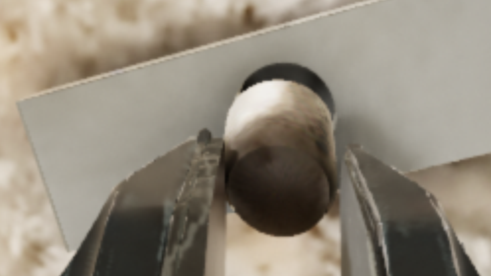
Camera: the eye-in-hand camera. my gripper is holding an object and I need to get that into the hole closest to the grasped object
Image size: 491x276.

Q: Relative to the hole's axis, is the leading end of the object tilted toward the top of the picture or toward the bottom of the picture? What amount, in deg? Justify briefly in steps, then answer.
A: Leading end at [279, 129]
10 mm back along its center line: [278, 165]
If it were straight, that would be at [276, 143]
The difference has a component of 22.4 px toward the bottom of the picture
At about 6.81 px/mm, that's 22.4 / 6.81 = 3.3 mm
Its rear end leans asin(3.3 / 10) = 19° that way, so its leading end points toward the top of the picture
=> 19° up
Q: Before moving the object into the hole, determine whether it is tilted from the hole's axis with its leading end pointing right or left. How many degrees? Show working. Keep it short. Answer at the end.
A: Leading end at [279, 129]
10 mm back along its center line: [278, 165]
If it were straight, that would be at [276, 143]
The difference has a component of 2.3 px right
At about 7.01 px/mm, that's 2.3 / 7.01 = 0.3 mm
Its rear end leans asin(0.3 / 10) = 2° that way, so its leading end points left
=> 2° left
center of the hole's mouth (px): [284, 117]
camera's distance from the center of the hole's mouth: 12.1 cm
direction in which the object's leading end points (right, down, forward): [0.07, -0.54, 0.84]
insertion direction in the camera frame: [0.11, -0.23, 0.97]
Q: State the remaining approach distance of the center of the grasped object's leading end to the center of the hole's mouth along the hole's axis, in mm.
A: Hard to tell when looking along the axis: probably 7 to 20 mm. A look from the side would settle it.
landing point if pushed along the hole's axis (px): [282, 119]
